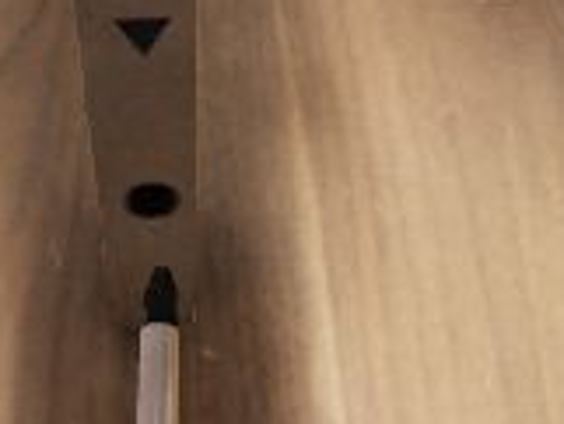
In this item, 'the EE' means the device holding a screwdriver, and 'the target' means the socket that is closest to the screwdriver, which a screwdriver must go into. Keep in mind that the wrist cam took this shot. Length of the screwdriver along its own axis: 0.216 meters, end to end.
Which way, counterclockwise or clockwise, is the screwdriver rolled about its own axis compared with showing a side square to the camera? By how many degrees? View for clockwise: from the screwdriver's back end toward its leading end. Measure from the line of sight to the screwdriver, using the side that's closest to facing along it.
Unclear from this view: somewhere between 27° clockwise and 11° counterclockwise. A closer look or another angle would help.

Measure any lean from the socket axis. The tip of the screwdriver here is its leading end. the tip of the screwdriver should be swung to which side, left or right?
left

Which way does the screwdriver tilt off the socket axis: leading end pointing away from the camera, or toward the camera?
Toward

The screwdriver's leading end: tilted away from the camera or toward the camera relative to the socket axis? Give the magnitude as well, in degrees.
8° toward

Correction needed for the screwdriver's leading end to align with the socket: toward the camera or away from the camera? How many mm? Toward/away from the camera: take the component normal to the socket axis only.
6.1 mm away

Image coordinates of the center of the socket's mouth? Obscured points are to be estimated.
[151, 200]

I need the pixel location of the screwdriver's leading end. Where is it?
[161, 269]

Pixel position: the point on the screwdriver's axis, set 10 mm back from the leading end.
[159, 325]

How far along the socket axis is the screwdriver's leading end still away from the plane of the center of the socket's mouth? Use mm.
19.8 mm

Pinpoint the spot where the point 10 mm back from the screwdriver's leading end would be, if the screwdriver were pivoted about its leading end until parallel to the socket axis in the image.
[164, 321]

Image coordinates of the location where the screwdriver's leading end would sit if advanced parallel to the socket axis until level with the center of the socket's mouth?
[156, 178]
